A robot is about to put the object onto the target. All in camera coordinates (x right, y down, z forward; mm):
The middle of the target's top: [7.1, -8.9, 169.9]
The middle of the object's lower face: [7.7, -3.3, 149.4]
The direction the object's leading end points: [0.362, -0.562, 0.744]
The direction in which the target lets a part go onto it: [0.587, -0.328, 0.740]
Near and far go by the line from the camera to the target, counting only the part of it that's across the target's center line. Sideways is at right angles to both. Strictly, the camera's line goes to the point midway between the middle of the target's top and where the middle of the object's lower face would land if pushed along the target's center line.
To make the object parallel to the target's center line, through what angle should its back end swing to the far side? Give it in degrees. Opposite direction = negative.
4.2
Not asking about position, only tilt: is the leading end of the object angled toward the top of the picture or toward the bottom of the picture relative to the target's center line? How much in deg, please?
up, 18.2°
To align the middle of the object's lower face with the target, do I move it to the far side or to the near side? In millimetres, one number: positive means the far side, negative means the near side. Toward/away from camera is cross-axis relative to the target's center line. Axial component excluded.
12.2
